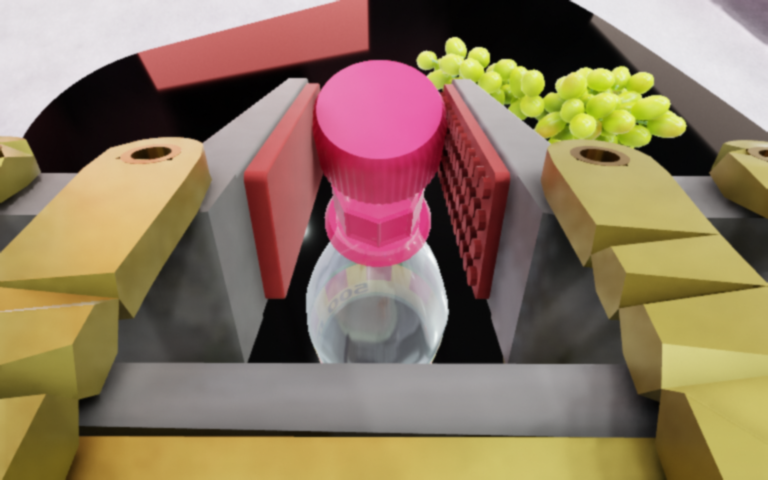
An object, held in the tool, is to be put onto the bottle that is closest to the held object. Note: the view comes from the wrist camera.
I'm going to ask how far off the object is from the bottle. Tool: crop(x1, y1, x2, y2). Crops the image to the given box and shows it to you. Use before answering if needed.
crop(240, 30, 480, 270)
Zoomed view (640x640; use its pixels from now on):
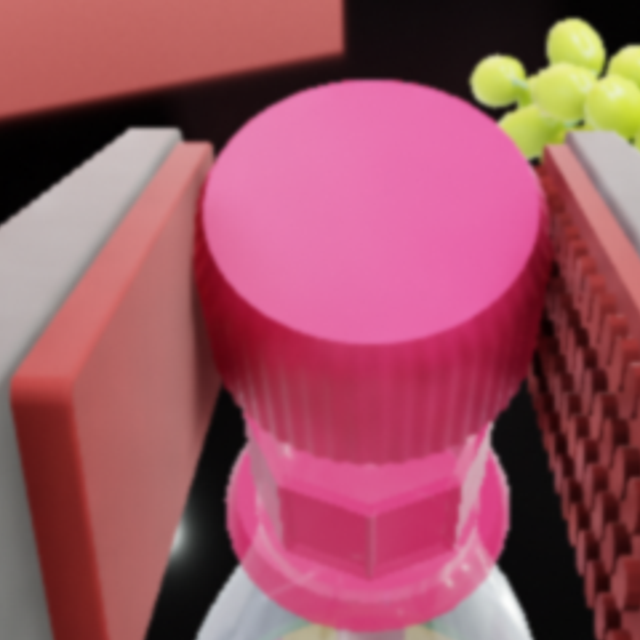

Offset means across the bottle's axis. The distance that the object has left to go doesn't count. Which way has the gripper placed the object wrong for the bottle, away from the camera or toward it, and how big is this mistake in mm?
Away from the camera, 2.4 mm.

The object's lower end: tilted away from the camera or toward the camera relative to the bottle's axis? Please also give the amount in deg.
away, 6 degrees

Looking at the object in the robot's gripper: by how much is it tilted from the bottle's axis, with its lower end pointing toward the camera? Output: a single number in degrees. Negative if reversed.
-6
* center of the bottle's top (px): (369, 411)
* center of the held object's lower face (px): (373, 323)
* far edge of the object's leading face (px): (374, 196)
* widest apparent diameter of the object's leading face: 324 px
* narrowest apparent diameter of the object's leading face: 268 px
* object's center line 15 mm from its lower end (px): (371, 212)
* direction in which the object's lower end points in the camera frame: [0.00, 0.41, 0.91]
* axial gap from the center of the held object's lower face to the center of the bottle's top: 10.2 mm
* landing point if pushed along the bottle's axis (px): (372, 392)
